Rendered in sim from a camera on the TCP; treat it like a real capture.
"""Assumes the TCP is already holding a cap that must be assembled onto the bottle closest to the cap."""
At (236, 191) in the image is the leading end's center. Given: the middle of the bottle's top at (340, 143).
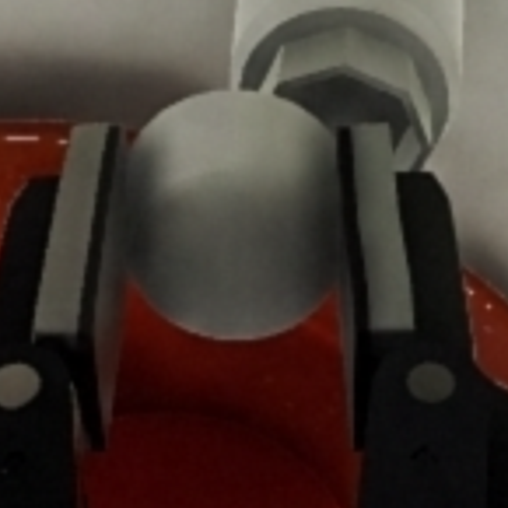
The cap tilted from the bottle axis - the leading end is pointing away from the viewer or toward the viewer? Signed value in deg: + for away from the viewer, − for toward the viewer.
3
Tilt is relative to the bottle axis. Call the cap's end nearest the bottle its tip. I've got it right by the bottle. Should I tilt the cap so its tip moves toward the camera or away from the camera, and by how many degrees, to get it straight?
Tip toward the camera, 3°
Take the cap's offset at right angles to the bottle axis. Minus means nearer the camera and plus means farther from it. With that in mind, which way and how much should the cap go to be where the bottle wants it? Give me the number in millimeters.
-3 mm
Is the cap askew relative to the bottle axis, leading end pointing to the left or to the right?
left
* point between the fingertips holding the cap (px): (235, 167)
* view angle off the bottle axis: 34°
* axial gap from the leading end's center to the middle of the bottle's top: 11 mm
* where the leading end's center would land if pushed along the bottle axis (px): (244, 147)
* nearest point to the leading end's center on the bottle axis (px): (337, 188)
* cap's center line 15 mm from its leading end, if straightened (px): (223, 261)
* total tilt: 5°
